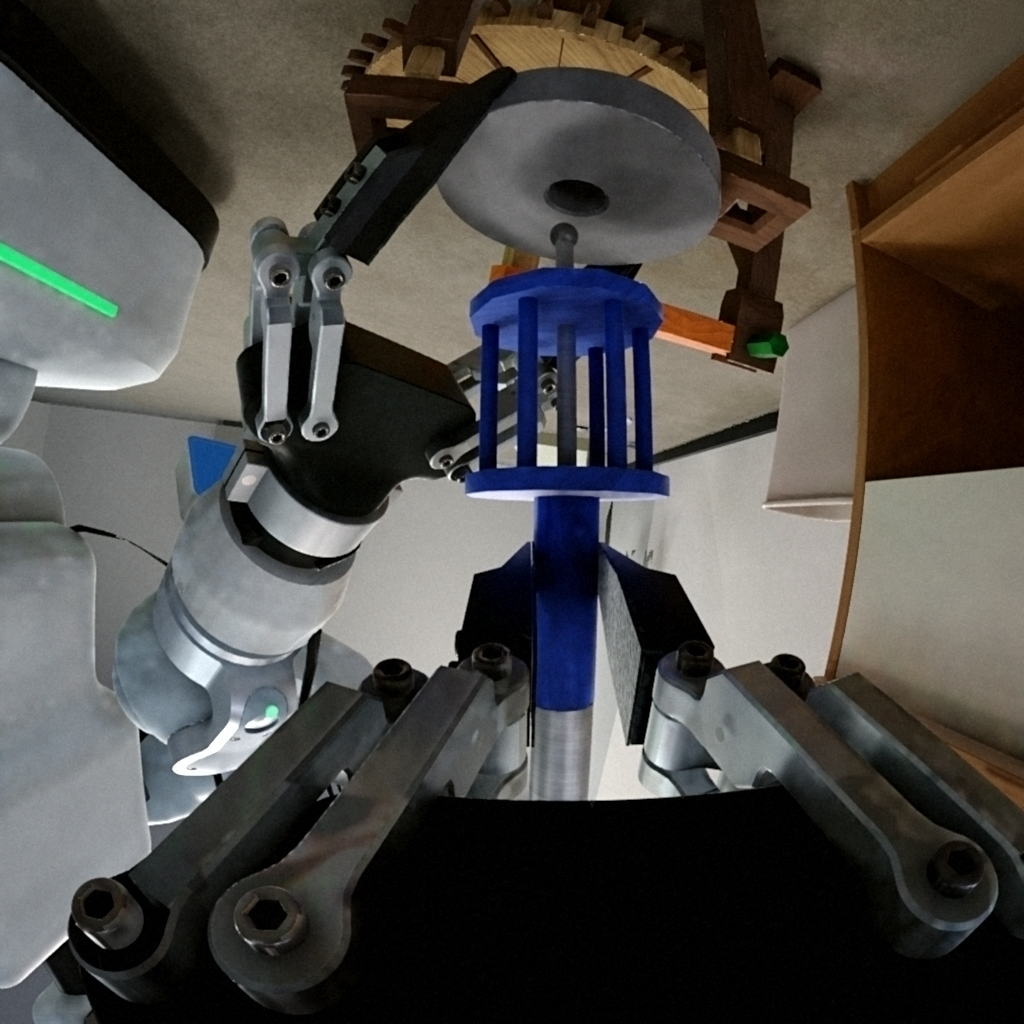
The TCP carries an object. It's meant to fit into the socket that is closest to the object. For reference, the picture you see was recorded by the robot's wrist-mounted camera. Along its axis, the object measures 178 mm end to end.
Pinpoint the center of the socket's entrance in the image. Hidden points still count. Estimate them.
[576, 199]

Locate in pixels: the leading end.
[563, 224]

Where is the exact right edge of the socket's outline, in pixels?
[607, 204]

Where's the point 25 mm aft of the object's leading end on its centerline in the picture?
[565, 303]

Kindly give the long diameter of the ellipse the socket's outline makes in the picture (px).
62

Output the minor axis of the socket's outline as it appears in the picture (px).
34

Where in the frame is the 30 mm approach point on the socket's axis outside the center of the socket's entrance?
[563, 289]

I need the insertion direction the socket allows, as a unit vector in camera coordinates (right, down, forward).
[0.16, -0.99, 0.01]

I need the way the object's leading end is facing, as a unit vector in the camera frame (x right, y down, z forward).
[0.01, -1.00, 0.02]

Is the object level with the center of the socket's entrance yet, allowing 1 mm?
No

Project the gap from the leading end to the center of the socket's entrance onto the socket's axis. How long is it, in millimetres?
8.1 mm

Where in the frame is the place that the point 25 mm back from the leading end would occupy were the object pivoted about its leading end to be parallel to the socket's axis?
[551, 302]

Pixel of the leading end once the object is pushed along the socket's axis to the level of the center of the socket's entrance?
[567, 202]

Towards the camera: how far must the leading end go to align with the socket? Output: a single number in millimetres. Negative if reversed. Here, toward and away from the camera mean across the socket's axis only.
2.3

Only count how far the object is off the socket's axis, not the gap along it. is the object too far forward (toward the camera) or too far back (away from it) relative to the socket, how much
too far back, 2.3 mm

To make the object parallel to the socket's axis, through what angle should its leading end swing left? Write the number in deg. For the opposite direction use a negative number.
-8

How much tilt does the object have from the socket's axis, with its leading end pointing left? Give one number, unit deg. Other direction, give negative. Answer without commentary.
8

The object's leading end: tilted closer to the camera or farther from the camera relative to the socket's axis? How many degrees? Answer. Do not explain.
0 deg
